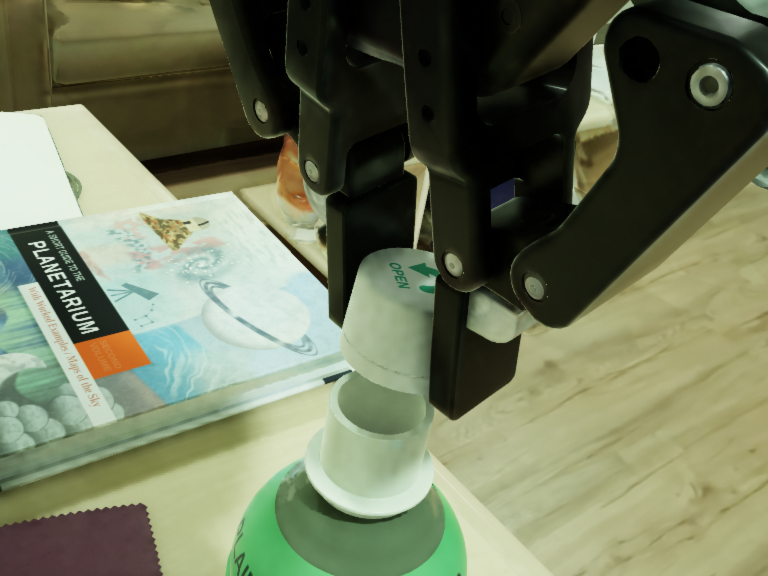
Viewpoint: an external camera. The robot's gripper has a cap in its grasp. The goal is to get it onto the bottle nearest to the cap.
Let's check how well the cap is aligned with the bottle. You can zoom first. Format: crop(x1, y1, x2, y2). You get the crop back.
crop(250, 240, 520, 510)
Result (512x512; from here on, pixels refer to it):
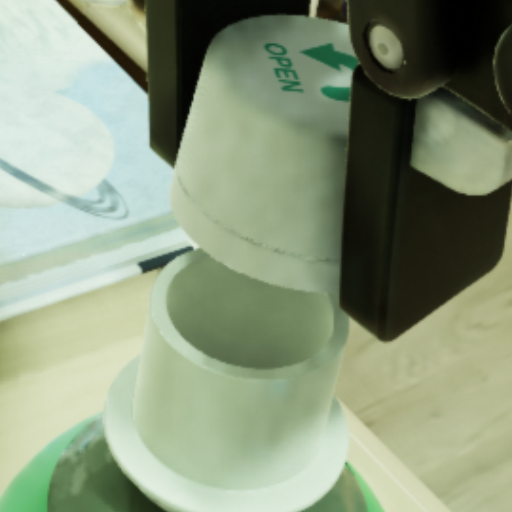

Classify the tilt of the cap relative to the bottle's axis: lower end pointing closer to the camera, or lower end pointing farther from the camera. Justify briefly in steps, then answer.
If it were straight, the cap would be seen about 52° from end-on
It's seen about 58° from end-on
Its top leans 58 - 52 = 6° farther from the camera, so its lower end points closer to the camera
Final answer: closer

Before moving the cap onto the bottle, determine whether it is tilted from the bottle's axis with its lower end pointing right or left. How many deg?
3 degrees left

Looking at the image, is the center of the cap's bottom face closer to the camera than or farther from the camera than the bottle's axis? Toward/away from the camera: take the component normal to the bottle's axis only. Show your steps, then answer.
Lower end at (291, 216), bottle at (250, 307)
Gap along the axis ≈ 11.2 mm
Pushed straight on, it lands at (276, 285)
Its miss has a component of 27.2 px farther from the camera
Scale that way ≈ 5.23 px/mm
Offset = 27.2 / 5.23 = 5.2 mm
Final answer: farther

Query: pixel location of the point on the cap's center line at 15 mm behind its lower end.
(320, 113)

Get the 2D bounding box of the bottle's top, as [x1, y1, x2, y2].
[150, 241, 350, 380]

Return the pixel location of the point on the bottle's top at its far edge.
(264, 244)

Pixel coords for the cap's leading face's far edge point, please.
(302, 155)

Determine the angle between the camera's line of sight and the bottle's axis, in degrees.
49

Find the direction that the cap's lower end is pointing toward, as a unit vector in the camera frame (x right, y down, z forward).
[-0.22, 0.86, 0.47]

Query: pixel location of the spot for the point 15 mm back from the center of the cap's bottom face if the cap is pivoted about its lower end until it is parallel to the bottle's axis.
(312, 118)
